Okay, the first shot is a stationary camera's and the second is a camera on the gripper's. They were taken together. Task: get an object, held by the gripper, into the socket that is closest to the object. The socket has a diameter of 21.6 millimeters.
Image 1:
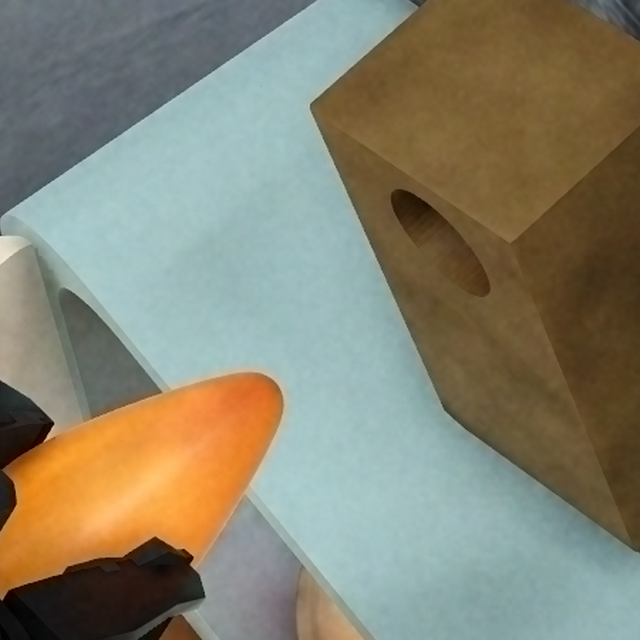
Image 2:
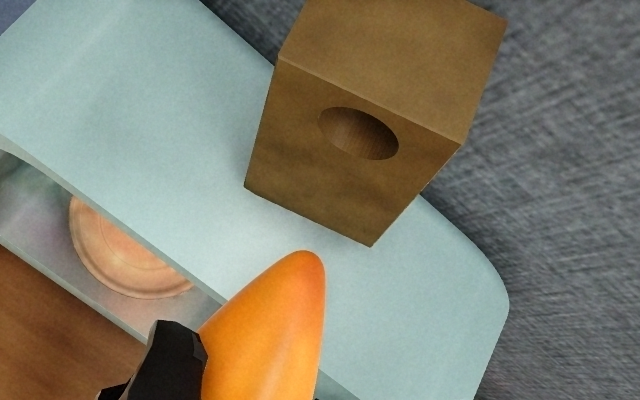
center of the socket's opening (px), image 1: x=440, y=243
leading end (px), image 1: x=277, y=383
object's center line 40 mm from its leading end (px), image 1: x=70, y=552
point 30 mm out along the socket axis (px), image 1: x=299, y=371
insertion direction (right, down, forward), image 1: [0.72, -0.64, 0.29]
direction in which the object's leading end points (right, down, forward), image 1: [0.76, -0.61, 0.24]
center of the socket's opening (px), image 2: x=357, y=134
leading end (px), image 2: x=312, y=253
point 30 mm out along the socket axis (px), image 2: x=312, y=237
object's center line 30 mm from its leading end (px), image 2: x=248, y=373
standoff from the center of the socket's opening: 35 mm
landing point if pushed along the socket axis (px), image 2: x=365, y=131
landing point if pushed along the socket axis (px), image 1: x=440, y=234

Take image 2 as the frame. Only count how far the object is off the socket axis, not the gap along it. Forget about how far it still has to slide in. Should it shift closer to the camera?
No

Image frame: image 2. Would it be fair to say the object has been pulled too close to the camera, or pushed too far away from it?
pulled

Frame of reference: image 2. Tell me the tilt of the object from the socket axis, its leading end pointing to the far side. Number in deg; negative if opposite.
0

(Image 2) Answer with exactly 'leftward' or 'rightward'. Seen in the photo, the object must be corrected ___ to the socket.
leftward

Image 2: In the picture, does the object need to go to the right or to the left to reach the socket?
It needs to go to the left.

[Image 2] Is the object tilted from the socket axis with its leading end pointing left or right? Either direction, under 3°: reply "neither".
right
